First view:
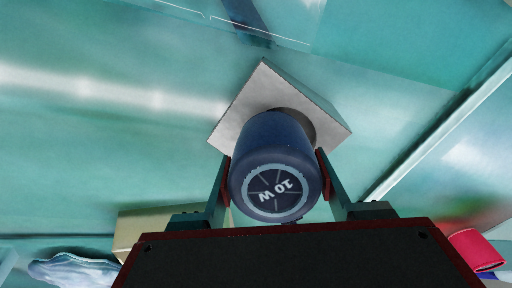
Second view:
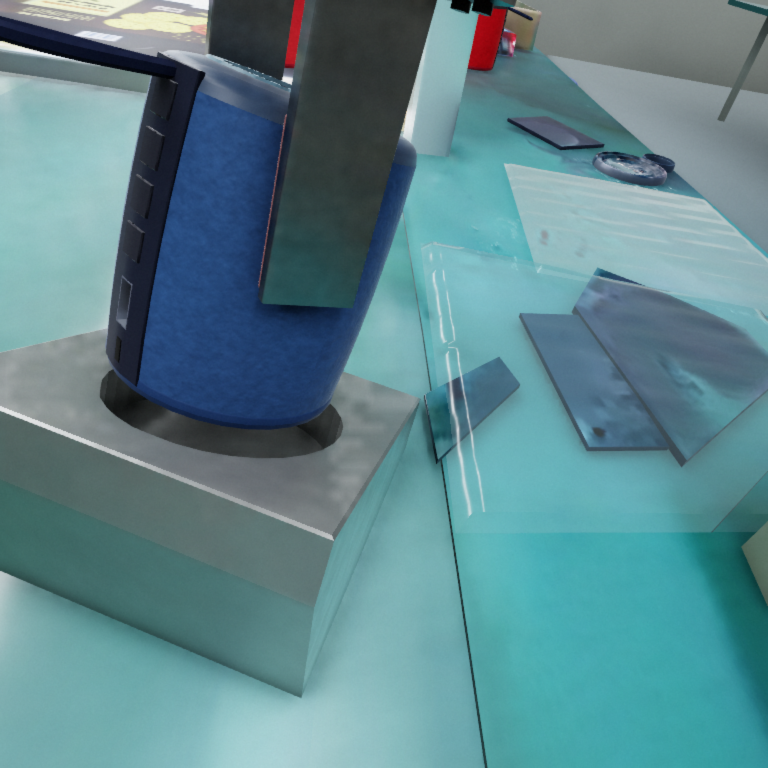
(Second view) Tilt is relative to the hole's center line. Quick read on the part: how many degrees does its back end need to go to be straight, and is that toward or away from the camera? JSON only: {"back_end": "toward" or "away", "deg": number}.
{"back_end": "away", "deg": 8}
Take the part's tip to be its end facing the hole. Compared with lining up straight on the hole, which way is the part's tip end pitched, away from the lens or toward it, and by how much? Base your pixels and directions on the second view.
Away from the lens, 8°
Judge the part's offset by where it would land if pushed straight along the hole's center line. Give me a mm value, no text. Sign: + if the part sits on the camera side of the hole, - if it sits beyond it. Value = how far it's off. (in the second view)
-10.8
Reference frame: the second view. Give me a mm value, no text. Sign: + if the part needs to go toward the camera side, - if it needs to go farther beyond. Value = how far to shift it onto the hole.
10.8
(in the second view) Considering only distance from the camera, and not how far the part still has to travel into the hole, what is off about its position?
It is too far from the camera
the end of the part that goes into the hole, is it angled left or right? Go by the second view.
left
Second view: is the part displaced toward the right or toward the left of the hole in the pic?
toward the left
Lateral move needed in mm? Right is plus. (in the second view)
3.2 mm
